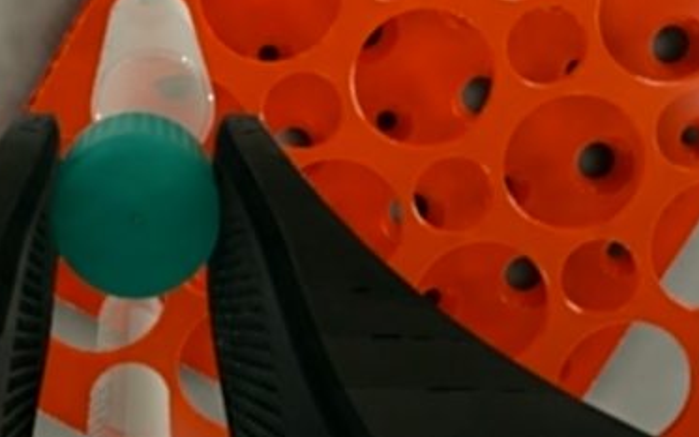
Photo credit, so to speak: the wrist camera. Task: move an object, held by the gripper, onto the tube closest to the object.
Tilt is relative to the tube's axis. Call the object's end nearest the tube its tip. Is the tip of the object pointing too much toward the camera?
No
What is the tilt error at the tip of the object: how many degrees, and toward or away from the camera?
2° away from the camera
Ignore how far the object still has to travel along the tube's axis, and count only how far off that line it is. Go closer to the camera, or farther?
Closer.
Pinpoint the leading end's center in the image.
(136, 189)
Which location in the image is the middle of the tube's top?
(152, 108)
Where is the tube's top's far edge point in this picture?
(152, 168)
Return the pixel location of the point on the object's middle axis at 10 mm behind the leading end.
(135, 217)
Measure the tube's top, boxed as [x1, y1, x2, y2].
[91, 47, 214, 167]
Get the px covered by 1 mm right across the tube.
7.4
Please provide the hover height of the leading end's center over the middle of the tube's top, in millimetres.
2.4
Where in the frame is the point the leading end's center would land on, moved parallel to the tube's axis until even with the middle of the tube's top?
(136, 183)
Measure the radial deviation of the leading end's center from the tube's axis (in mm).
10.7
